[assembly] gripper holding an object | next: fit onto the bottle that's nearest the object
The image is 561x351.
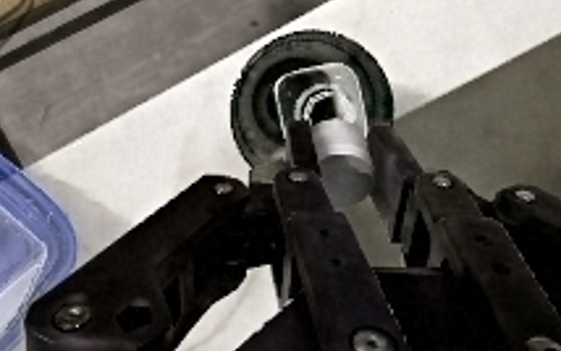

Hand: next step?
Swing the object's back end 30° toward the top of the picture, pivoting on its leading end. Shift the object 9.2 mm toward the top of the picture. Then guide it straight on.
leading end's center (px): (332, 146)
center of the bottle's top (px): (329, 116)
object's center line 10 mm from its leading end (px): (336, 164)
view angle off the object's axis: 39°
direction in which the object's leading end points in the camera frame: [0.00, -0.60, 0.80]
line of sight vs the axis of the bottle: 8°
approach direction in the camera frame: [0.02, -0.11, 0.99]
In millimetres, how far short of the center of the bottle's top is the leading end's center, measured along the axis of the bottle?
Can't tell exactly from nearly end-on: about 12 to 32 mm. A side view would help.
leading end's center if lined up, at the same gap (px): (335, 119)
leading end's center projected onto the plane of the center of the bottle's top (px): (326, 140)
